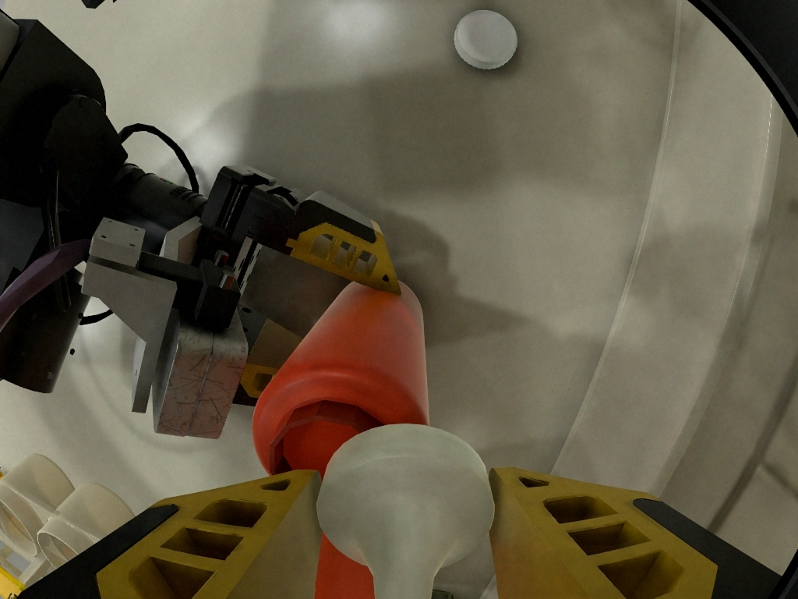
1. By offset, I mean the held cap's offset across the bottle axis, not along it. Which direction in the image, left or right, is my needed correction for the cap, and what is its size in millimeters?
Left, 19.9 mm

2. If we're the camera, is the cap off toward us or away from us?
toward us
